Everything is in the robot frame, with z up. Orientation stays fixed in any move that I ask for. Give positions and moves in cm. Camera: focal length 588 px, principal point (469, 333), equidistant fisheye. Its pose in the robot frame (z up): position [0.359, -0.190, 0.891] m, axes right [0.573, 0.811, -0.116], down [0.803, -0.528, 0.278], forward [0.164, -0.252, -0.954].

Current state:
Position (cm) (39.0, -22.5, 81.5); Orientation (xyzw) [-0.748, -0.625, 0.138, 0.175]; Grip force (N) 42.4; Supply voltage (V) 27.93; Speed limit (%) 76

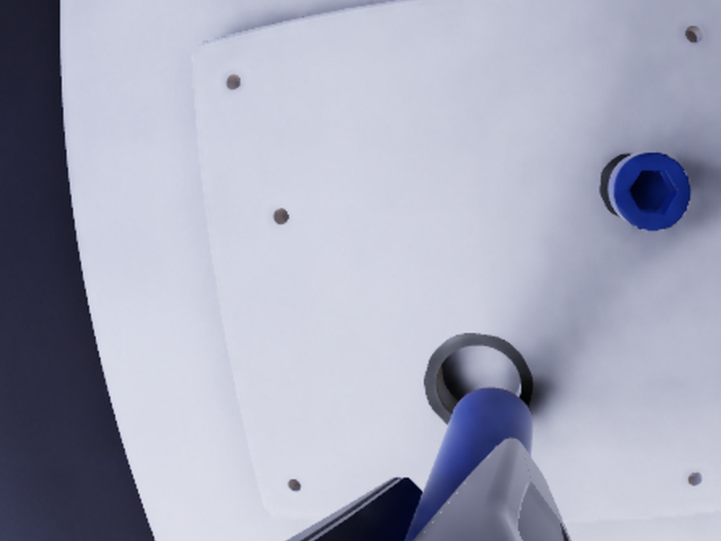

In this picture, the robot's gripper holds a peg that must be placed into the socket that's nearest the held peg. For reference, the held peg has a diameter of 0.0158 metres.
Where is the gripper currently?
(39.0, -22.5, 81.5)
